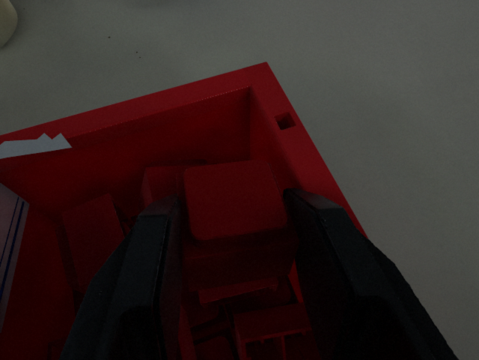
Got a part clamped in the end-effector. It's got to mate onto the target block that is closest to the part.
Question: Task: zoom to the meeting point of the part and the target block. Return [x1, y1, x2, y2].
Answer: [170, 170, 340, 340]
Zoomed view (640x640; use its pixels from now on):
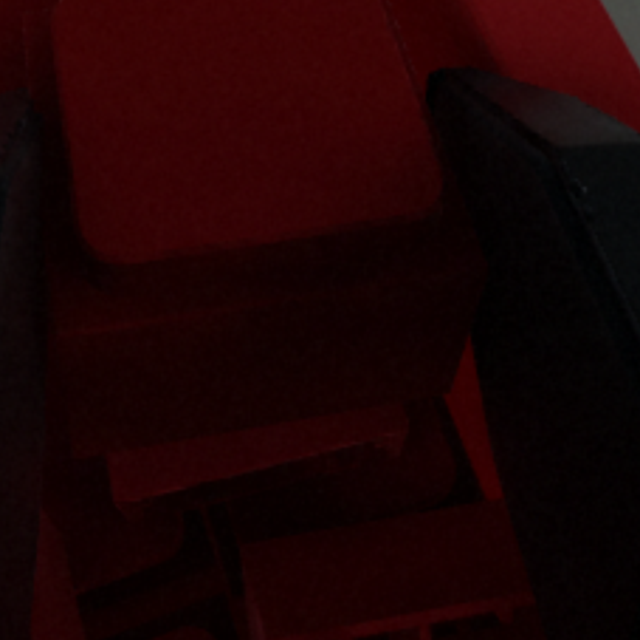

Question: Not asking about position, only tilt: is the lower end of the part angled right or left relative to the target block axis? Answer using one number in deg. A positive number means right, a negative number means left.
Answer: -4

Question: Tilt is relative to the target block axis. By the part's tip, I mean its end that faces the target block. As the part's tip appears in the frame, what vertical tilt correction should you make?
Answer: Tip tilted up

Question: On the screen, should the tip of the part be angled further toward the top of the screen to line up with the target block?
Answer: Yes

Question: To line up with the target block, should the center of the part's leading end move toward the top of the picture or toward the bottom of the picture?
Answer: down

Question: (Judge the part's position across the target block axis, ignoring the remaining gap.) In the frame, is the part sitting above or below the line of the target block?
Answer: Above

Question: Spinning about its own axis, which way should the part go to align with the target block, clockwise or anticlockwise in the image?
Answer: It should go anticlockwise.

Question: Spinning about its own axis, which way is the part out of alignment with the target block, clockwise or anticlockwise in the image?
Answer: It's out clockwise.

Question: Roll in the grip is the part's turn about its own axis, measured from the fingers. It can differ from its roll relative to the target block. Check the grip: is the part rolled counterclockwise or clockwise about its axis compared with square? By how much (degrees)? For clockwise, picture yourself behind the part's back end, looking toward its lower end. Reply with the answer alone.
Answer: 7° counterclockwise
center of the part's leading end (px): [232, 263]
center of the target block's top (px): [242, 374]
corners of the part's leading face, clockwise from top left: [42, 149], [358, 107], [451, 394], [74, 460]
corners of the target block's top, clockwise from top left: [81, 323], [361, 254], [412, 429], [112, 506]
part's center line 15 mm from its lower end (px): [236, 159]
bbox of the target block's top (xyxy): [81, 254, 412, 506]
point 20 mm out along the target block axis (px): [233, 320]
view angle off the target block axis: 14°
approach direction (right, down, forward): [0.03, 0.48, 0.87]

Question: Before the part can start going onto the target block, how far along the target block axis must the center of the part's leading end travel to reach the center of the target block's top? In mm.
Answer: Unclear when looking along the axis: roughly 13 to 28 mm. A look from the side would settle it.
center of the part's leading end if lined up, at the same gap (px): [230, 304]
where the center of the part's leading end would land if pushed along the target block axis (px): [244, 339]
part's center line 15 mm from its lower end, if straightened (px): [223, 200]
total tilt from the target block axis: 14°
